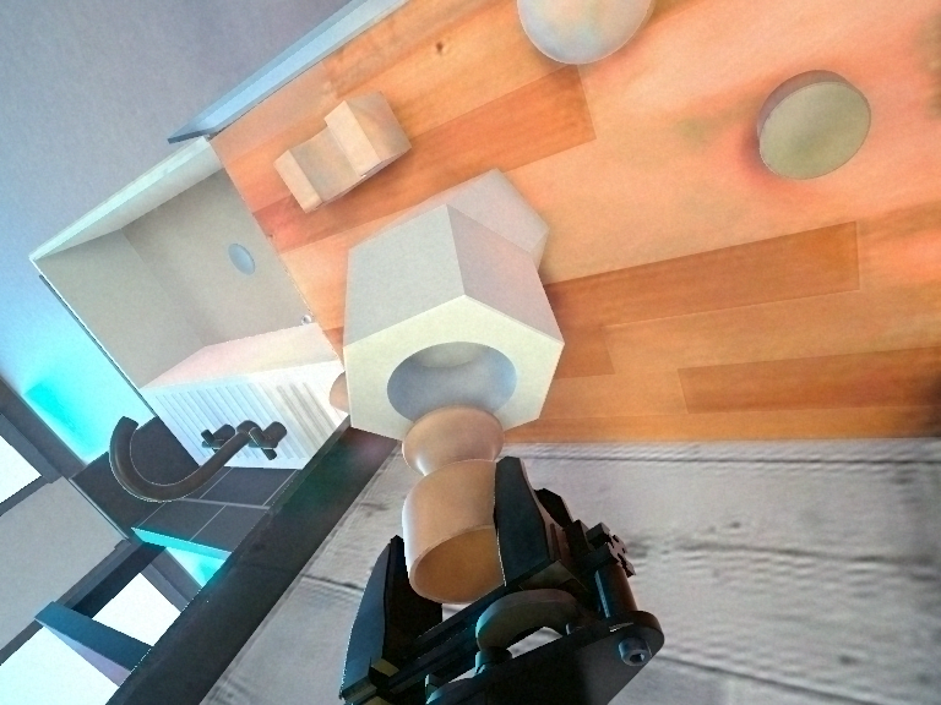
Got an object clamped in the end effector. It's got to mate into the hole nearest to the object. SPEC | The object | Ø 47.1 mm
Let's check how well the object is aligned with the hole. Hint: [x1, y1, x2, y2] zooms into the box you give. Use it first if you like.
[250, 320, 610, 680]
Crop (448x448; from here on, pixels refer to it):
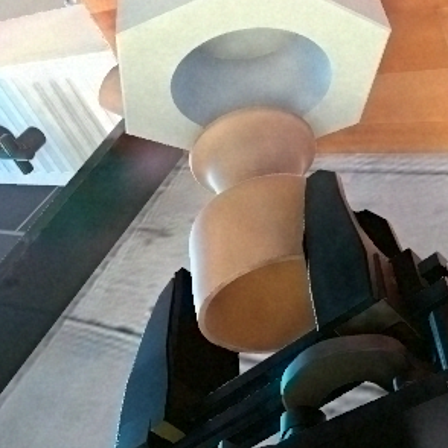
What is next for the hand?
Tilt the object's back end 3° left and 9° farther from the camera, pivoting on its leading end. Move the object 2.7 mm right and 30.5 mm closer to the camera. Then push it straight in.
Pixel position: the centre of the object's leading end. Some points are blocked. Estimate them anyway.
(253, 152)
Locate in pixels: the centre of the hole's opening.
(252, 85)
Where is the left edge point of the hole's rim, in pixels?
(171, 97)
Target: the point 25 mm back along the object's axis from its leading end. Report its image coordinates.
(266, 213)
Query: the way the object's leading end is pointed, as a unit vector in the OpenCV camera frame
[-0.18, -0.58, 0.79]
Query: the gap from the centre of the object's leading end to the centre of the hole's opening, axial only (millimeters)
3.9
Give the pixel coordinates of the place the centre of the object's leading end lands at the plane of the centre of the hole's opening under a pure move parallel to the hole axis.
(252, 143)
